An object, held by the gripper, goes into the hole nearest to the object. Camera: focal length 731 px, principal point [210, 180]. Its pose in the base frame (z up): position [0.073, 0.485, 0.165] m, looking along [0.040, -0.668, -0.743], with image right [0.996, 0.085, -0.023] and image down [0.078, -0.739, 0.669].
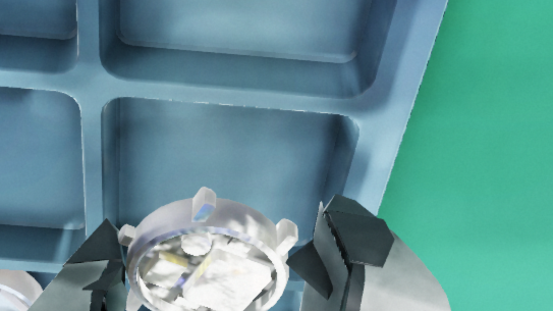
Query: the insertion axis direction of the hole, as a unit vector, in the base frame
[0.00, 0.00, -1.00]
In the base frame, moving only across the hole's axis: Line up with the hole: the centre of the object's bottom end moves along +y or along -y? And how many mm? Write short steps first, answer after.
Move right ≈ 2.9 mm, along [1.00, 0.07, 0.00]
Move farther from the camera ≈ 8.0 mm, along [0.07, -1.00, 0.00]
y: 2.9 × 0.07 + 8.0 × -1.0 = -7.8 mm
Answer: -y, 7.8 mm
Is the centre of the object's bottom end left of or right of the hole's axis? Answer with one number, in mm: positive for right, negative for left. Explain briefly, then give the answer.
Leading end at [208, 248], hole at [221, 199]
Gap along the axis ≈ 25.3 mm
Pushed straight in, it lands at [210, 176]
Its miss has a component of 11.1 px left
Scale that way ≈ 3.77 px/mm
Offset = 11.1 / 3.77 = 2.9 mm
Answer: -2.9
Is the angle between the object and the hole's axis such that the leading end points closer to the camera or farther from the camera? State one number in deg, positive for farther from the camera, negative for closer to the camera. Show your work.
Leading end at [208, 248]
10 mm back along its center line: [206, 281]
If it were straight, that would be at [207, 280]
The difference has a component of 0.8 px farther from the camera
At about 2.89 px/mm, that's 0.8 / 2.89 = 0.3 mm
Its rear end leans asin(0.3 / 10) = 2° that way, so its leading end points closer to the camera
Answer: -2
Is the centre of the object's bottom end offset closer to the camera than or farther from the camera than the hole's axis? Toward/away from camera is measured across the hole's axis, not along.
closer
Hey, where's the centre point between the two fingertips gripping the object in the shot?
[208, 259]
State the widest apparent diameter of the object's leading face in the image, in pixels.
154 px
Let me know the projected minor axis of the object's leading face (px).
102 px
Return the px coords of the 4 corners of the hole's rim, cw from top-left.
[101, 95], [362, 116], [316, 282], [104, 266]
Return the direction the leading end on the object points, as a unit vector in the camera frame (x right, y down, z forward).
[0.03, -0.69, 0.73]
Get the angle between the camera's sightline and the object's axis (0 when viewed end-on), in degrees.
49 deg
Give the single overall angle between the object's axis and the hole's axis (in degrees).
2 deg
